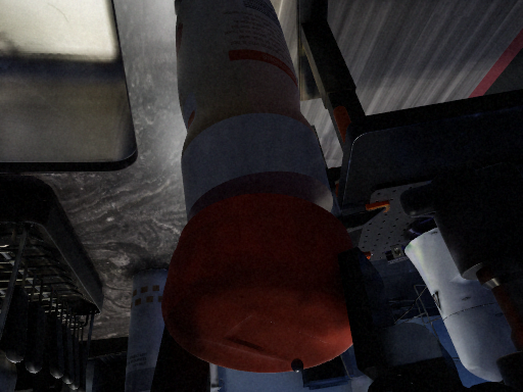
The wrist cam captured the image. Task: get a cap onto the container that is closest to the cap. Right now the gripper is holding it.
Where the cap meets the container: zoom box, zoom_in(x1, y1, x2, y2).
zoom_in(120, 112, 400, 392)
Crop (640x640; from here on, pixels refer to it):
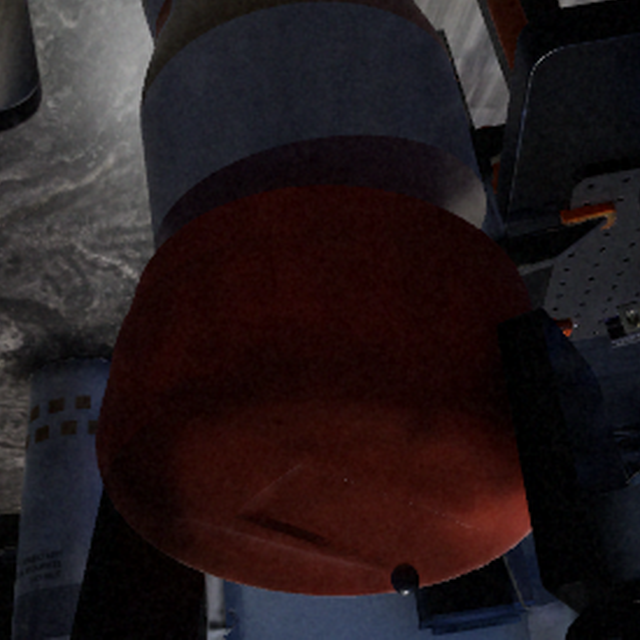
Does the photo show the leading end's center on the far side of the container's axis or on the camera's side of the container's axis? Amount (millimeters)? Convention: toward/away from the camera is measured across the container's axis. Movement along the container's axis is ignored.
Camera's side, 0.3 mm
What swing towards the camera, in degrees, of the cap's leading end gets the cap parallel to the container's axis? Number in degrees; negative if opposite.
15
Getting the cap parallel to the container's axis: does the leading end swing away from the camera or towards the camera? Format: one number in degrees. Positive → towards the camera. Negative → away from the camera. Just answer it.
15
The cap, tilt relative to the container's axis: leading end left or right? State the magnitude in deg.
Right, 8 deg
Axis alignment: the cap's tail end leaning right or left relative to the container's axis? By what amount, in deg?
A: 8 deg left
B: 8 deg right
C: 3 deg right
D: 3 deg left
A
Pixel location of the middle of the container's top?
(323,243)
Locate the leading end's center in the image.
(331,332)
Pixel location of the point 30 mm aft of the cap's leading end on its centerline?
(328,486)
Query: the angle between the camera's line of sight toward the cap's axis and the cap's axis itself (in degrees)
51 deg
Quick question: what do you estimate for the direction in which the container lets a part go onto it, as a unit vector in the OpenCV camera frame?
[-0.14, -0.81, 0.56]
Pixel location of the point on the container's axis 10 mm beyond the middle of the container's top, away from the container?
(331,287)
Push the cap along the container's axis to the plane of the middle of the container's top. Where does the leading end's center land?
(317,243)
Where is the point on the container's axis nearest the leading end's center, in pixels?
(338,331)
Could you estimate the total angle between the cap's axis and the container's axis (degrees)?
17 deg
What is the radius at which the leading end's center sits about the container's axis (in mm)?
1.3 mm
